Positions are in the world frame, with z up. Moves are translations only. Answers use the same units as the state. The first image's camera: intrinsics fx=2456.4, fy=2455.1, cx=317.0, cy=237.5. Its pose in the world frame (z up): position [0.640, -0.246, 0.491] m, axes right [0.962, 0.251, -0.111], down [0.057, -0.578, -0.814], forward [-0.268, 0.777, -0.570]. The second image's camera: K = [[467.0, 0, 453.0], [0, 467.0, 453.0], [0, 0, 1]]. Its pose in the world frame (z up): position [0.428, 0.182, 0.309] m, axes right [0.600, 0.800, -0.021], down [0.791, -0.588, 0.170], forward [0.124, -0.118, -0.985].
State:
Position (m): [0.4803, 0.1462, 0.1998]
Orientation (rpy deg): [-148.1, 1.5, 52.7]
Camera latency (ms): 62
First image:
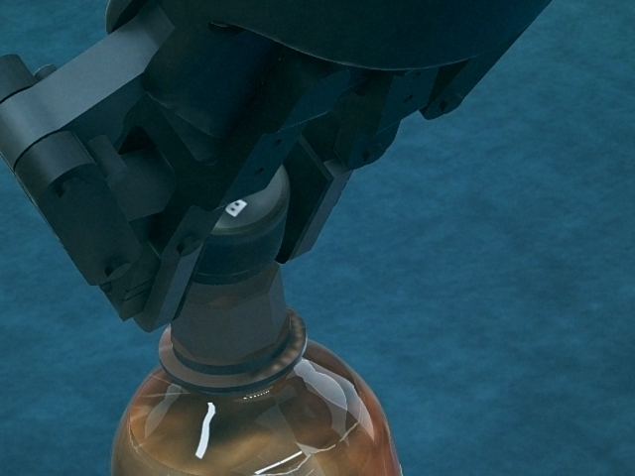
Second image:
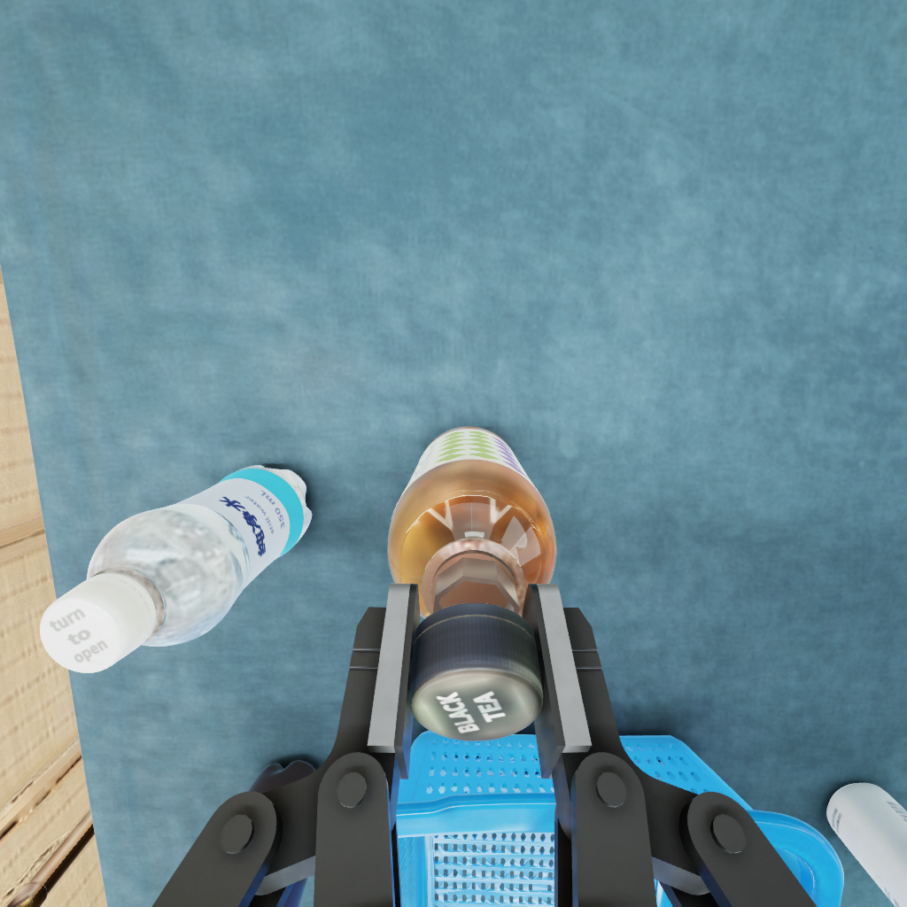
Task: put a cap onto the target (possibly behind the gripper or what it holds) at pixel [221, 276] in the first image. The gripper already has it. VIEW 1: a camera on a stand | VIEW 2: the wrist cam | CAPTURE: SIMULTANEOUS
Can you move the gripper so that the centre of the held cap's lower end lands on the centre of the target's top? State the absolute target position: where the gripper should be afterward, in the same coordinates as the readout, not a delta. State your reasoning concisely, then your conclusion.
Now at [0.4803, 0.1462, 0.1998]
Move by [0.0005, 0.0004, -0.0125]
x: 0.4803 + 0.0005 = 0.4808
y: 0.1462 + 0.0004 = 0.1466
z: 0.1998 - 0.0125 = 0.1873
=> [0.4808, 0.1466, 0.1873]
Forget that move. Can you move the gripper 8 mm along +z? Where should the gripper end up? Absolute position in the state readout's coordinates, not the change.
[0.4803, 0.1462, 0.2078]
